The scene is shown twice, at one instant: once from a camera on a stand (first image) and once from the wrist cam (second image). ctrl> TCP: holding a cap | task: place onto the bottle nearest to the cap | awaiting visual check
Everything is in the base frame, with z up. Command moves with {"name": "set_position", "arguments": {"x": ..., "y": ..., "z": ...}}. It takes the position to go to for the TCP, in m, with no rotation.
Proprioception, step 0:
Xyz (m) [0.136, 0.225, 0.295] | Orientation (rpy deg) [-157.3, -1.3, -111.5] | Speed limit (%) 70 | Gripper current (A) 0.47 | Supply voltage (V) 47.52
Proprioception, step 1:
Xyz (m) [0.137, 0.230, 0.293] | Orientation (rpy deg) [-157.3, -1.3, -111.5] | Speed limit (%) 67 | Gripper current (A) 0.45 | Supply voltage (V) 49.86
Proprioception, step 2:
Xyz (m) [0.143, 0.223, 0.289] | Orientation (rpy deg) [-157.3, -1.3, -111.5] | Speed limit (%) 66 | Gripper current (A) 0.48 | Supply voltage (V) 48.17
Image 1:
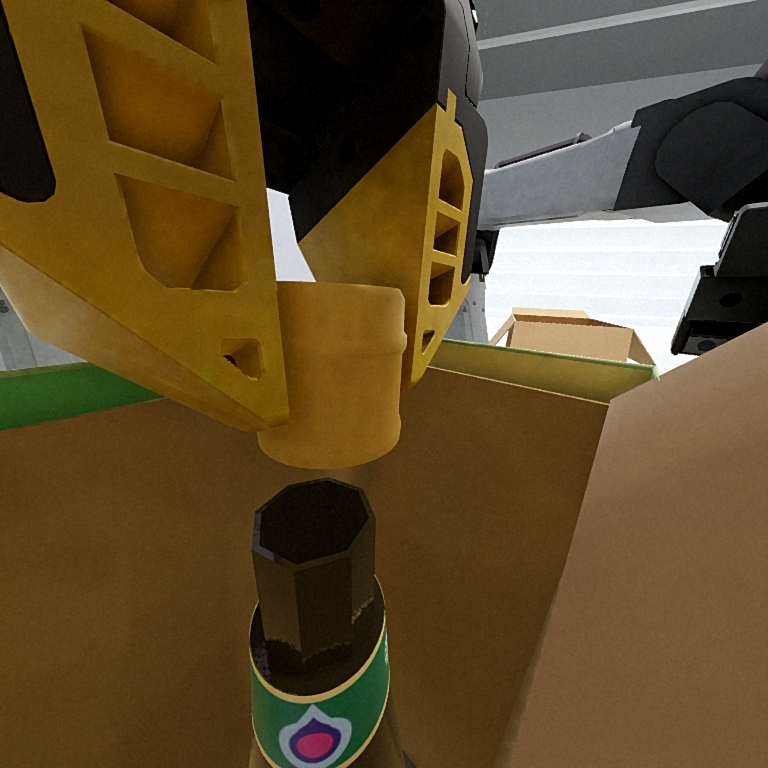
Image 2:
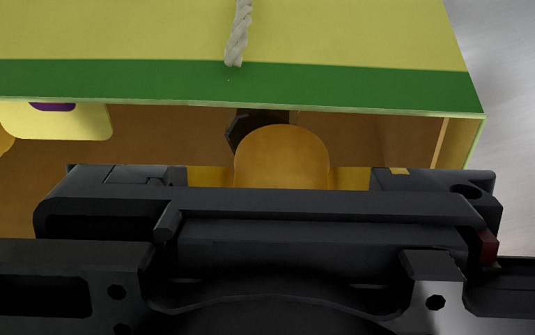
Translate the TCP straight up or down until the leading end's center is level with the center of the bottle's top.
{"name": "set_position", "arguments": {"x": 0.143, "y": 0.223, "z": 0.272}}
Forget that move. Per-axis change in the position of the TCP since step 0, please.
[0.007, -0.002, -0.006]
